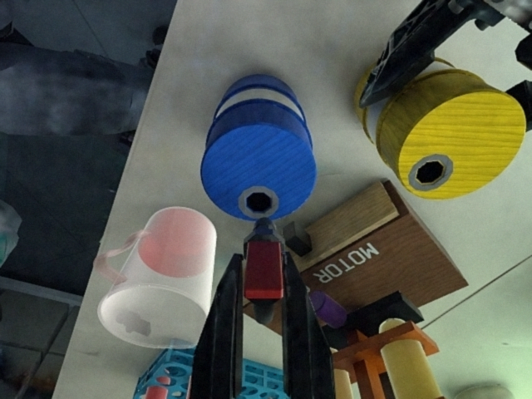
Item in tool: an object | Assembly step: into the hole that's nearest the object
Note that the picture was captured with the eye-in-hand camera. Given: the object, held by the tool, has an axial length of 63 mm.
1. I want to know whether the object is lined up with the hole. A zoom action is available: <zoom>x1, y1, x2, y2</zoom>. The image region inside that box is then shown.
<zoom>200, 180, 330, 310</zoom>
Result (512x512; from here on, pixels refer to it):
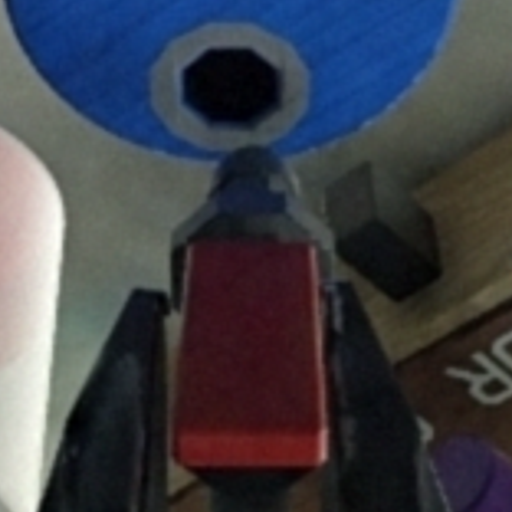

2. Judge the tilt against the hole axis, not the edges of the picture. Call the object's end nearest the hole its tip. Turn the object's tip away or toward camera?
toward

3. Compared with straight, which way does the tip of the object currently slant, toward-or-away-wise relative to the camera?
Away from the camera

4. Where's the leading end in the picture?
(253, 175)

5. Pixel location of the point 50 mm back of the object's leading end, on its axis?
(249, 444)

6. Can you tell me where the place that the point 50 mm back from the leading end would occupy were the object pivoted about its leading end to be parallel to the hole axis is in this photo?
(255, 501)

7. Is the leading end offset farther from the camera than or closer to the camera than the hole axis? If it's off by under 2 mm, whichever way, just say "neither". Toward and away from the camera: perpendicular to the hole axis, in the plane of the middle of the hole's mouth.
Farther

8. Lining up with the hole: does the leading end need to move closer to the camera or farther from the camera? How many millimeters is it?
Closer, 6 mm

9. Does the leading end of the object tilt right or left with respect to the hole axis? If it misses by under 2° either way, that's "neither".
neither

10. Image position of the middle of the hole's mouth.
(230, 90)

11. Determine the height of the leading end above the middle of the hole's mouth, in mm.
11 mm

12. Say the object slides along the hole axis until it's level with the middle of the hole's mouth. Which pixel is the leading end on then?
(253, 121)

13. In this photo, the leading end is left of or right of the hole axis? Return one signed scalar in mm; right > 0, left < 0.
3

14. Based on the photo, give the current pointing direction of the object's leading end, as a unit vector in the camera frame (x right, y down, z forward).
[0.00, -0.45, 0.89]
